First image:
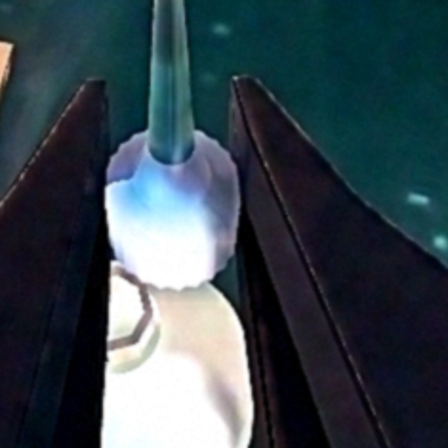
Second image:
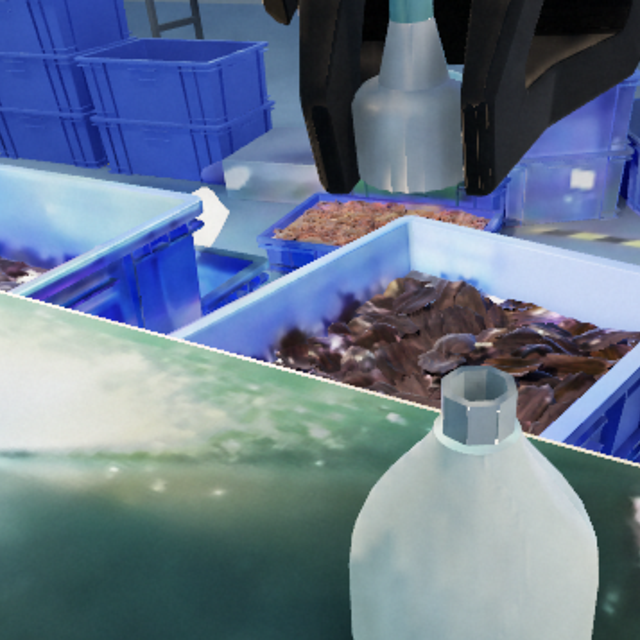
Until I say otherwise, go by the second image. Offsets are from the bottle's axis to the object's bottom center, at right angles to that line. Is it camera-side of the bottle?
No.
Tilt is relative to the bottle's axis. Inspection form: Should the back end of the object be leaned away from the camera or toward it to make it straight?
The back end should be leaned 5° away from the camera.
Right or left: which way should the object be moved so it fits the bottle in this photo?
right
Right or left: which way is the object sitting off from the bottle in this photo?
left
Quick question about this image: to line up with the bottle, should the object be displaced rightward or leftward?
It should be displaced rightward.
